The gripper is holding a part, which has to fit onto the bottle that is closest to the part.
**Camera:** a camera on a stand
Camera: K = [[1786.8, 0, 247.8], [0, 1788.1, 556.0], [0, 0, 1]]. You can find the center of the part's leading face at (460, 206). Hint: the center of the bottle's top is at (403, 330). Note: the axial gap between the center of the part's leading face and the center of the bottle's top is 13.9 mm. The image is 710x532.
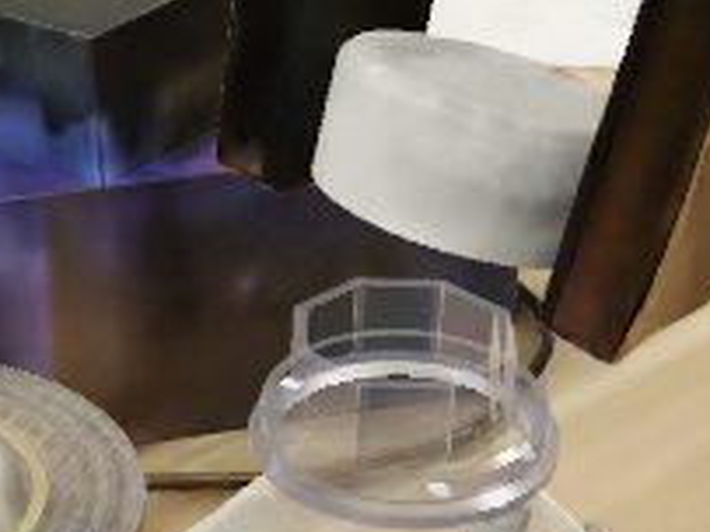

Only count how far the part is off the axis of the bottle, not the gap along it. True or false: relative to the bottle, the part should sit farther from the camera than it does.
True
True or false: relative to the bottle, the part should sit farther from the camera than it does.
True
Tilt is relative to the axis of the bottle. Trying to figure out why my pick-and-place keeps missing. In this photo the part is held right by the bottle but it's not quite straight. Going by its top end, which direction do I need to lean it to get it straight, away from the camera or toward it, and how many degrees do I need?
Toward the camera, 9°
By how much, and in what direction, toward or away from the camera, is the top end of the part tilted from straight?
9° away from the camera
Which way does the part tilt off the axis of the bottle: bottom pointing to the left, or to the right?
Left
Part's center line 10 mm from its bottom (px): (495, 93)
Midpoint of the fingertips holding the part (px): (457, 240)
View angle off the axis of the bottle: 61 degrees
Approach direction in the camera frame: [0.00, 0.80, 0.60]
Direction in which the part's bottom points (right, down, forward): [-0.24, 0.85, 0.48]
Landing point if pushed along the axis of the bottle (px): (448, 347)
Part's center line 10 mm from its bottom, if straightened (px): (469, 95)
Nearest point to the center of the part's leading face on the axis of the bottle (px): (412, 191)
